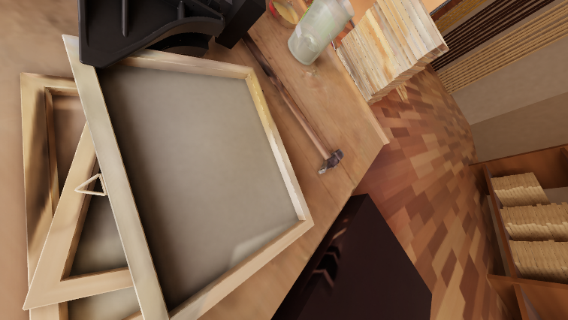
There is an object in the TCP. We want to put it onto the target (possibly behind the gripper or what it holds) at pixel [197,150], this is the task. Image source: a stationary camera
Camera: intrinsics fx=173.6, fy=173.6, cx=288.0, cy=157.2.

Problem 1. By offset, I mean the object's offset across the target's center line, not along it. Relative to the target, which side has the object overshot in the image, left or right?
Right
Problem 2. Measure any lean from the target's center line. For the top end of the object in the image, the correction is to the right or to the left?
left
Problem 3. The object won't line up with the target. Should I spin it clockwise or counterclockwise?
Spin it 21.3° clockwise.
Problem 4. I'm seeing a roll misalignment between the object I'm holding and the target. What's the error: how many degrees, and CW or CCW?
21.3° CCW
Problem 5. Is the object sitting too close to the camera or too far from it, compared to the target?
Too close
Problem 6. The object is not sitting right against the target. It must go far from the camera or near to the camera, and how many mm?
Far from the camera, by 7.8 mm.
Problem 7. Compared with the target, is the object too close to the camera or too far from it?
Too close
